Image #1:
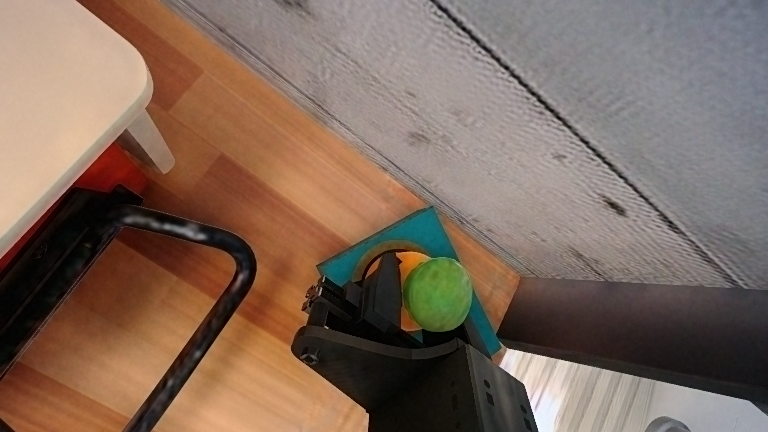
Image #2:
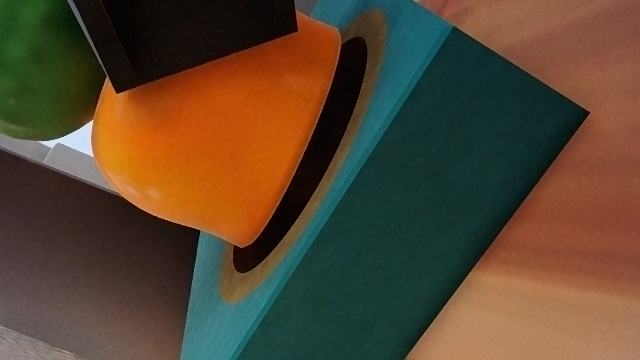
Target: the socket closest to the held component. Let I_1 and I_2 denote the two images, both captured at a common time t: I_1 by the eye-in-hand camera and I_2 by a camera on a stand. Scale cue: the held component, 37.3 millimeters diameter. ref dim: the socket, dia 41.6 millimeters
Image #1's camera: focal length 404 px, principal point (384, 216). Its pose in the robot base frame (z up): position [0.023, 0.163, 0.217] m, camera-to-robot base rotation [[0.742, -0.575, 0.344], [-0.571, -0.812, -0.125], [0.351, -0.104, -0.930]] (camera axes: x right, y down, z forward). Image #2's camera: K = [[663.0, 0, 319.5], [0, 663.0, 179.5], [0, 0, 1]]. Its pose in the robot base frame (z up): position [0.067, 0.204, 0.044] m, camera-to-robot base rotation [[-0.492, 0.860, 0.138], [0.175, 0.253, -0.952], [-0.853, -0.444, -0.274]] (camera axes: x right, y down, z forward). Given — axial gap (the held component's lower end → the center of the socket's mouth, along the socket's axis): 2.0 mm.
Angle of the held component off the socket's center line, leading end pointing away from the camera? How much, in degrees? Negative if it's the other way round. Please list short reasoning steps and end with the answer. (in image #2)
If it were straight, the held component would be seen about 78° from end-on
It's seen about 82° from end-on
Its tail end leans 82 - 78 = 4° away from the camera, so its leading end points toward the camera
Final answer: -4

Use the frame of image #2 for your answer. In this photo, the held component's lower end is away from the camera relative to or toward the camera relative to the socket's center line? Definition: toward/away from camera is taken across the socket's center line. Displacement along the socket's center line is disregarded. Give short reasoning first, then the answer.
Image #2: leading end at (290, 139), socket at (294, 152)
Image #1: leading end at (395, 288), socket at (398, 288)
Let g be the gap along the axis, d the offset away from image #2's camera, and s the offset downward in image #2
s ≈ -1.5 mm
In image #2 it looks 1.6 mm out along the axis: 0.97 g + 0.22 d = 1.6
In image #1 it looks -1.4 mm out along the axis: 0.39 g + 0.75 d + 0.54 s = -1.4
Solving: g = 2.1 mm, d = -1.9 mm
Final answer: Toward

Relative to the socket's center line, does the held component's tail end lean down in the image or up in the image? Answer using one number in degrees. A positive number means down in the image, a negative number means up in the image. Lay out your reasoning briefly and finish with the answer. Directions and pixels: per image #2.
Leading end at (290, 139)
30 mm back along its center line: (105, 57)
If it were straight, that would be at (109, 43)
The difference has a component of 14.8 px down in the image
At about 6.88 px/mm, that's 14.8 / 6.88 = 2.2 mm
Its tail end leans asin(2.2 / 30) = 4° that way, so its leading end points up in the image
Final answer: +4
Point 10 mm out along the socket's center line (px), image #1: (406, 289)
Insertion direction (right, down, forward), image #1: [-0.35, 0.10, 0.93]
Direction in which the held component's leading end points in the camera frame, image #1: [-0.45, 0.09, 0.89]
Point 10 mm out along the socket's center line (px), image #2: (239, 123)
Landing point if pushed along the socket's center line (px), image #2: (301, 145)
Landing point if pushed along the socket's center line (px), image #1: (394, 288)

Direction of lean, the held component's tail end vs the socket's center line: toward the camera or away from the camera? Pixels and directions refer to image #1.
Away

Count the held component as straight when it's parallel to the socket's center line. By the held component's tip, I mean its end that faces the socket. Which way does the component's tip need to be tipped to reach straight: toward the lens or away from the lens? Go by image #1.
Away from the lens, by 6°.

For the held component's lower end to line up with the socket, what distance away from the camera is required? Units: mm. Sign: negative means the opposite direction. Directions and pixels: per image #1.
+2.3

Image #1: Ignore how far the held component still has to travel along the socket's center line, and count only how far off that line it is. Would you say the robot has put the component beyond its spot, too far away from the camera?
No
